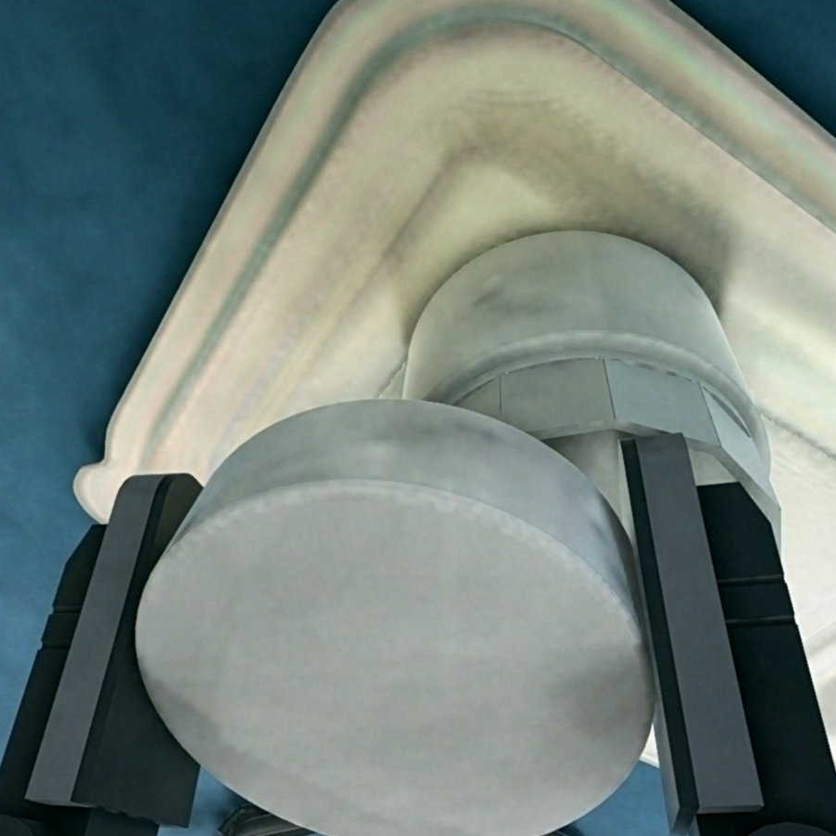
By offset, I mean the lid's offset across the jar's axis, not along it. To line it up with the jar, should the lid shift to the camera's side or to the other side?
the other side
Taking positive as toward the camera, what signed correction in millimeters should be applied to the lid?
-3 mm
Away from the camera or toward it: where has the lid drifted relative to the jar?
Toward it
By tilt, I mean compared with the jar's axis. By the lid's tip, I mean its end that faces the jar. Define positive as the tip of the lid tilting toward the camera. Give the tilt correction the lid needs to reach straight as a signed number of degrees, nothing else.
6.9
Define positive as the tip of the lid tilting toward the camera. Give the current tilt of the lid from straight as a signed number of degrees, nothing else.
-6.9
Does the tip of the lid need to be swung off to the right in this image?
No.
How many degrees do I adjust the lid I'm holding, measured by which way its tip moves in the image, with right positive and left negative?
-3.8°
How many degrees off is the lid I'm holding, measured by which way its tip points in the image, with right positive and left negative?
3.8°
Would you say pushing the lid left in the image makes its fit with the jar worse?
Yes
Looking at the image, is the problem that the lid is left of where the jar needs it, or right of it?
It's left of it.
